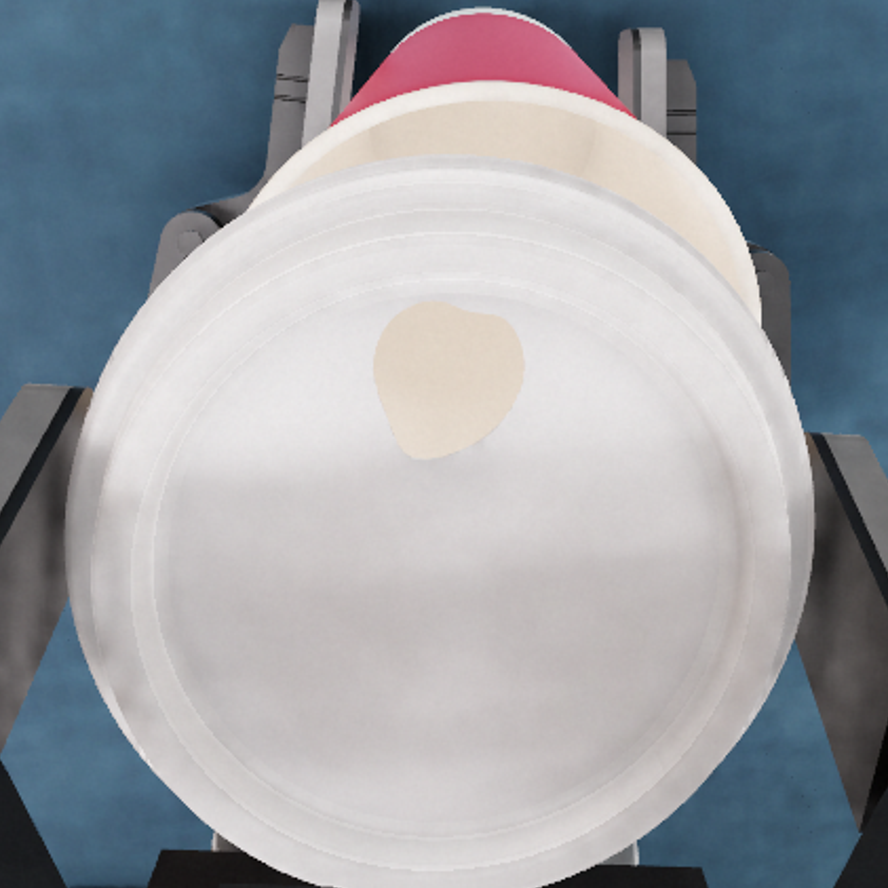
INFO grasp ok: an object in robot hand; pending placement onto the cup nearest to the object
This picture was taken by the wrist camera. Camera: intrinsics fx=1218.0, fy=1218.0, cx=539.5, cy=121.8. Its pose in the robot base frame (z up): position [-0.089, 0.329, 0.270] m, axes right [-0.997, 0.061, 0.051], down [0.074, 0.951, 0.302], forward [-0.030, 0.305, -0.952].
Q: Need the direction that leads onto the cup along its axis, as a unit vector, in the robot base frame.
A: [0.00, 0.00, -1.00]
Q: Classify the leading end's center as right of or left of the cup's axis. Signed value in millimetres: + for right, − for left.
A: -5
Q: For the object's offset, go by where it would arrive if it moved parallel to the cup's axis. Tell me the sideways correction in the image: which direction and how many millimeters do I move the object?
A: Right, 5 mm
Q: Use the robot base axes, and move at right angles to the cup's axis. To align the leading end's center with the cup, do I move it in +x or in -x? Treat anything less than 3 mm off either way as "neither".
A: -x
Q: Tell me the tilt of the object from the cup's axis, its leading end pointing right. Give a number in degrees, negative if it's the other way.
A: -1
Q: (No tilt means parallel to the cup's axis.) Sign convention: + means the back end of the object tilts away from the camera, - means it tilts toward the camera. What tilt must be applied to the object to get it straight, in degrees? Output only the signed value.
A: +12
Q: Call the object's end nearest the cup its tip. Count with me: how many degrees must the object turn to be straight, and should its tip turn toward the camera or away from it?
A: 12 degrees, toward the camera.
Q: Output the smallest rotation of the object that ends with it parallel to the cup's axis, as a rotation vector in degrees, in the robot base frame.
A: [-12, 2, 0]
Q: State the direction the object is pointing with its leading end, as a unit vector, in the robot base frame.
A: [0.04, 0.21, -0.98]
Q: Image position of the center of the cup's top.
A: (489, 349)
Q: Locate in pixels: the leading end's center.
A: (448, 518)
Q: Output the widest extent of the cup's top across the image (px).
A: 554 px
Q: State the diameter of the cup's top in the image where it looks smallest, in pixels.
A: 495 px
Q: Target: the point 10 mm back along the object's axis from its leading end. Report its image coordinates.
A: (448, 557)
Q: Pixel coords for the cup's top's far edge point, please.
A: (487, 582)
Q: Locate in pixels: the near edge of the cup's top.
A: (492, 82)
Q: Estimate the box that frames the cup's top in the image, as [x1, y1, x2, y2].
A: [211, 84, 764, 581]
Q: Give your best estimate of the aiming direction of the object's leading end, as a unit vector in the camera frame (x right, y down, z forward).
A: [-0.08, -0.09, 0.99]
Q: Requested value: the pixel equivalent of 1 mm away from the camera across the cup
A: 6.3
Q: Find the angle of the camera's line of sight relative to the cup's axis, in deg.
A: 28 degrees
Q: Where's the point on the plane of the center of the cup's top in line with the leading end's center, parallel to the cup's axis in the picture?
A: (453, 352)
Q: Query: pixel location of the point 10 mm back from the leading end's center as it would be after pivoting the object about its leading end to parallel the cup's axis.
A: (446, 576)
